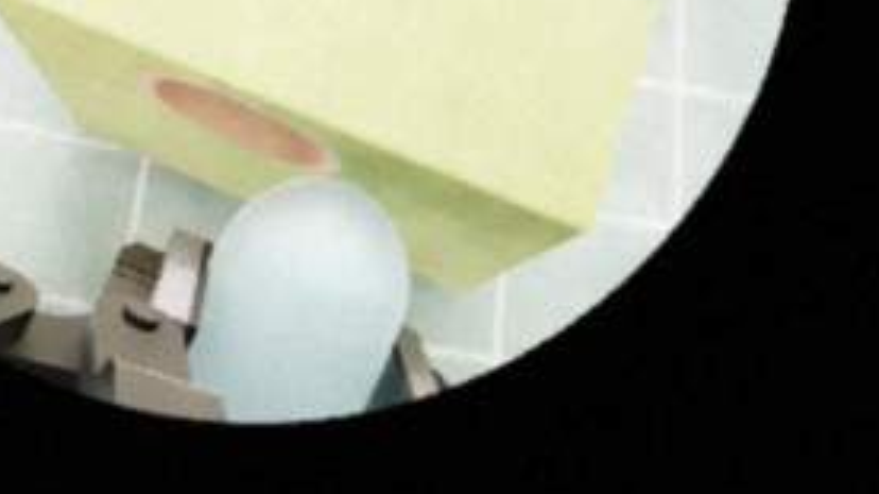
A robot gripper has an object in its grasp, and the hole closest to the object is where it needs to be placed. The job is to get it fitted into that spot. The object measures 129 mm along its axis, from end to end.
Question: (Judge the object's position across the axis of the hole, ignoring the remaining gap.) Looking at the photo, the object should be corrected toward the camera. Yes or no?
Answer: No

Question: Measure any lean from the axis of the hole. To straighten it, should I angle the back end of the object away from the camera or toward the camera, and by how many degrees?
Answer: Toward the camera, 23.0 degrees

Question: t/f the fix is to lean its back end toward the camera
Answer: true

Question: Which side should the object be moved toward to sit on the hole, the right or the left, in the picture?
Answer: left

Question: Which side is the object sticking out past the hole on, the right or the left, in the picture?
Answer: right

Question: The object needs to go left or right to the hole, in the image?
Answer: Left
